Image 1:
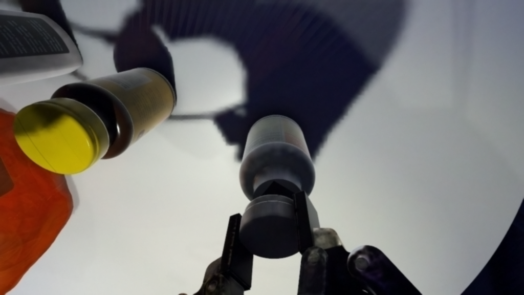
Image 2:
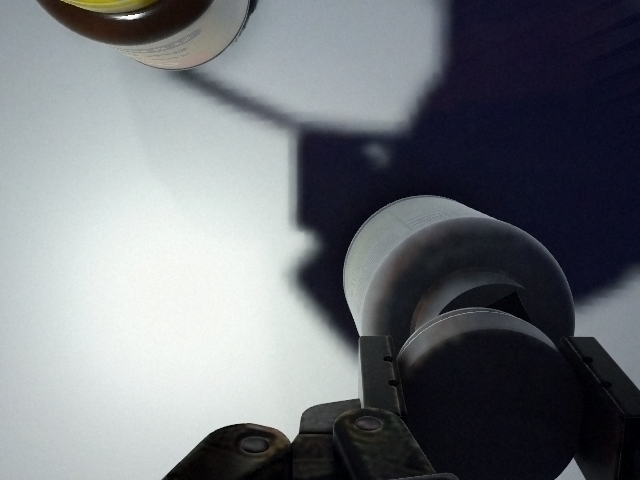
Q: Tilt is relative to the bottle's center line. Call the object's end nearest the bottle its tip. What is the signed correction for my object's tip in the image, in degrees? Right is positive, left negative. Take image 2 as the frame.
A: -3°
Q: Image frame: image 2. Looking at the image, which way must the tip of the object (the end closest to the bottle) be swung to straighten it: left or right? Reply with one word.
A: left
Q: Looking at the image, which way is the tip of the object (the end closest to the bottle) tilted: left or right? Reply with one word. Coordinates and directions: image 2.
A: right
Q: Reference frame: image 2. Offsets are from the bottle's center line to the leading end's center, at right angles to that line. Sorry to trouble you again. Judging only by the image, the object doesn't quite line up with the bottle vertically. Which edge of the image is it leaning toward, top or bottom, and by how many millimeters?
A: Bottom, 5.7 mm
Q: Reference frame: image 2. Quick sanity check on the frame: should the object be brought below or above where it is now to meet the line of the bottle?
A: Above
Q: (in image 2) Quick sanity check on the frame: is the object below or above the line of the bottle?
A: Below
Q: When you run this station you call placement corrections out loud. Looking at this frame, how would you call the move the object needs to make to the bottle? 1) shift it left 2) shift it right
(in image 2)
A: 2
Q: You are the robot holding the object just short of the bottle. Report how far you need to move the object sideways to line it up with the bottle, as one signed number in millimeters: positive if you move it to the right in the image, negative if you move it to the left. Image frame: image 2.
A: +6.3 mm
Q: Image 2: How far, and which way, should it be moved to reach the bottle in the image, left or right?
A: 6.3 mm right
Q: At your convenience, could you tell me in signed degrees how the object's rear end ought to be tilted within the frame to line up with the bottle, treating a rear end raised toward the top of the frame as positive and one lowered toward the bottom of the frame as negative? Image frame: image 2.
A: +6°
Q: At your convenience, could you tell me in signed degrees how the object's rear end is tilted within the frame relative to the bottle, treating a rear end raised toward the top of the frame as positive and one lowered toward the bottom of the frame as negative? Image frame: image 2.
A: -6°
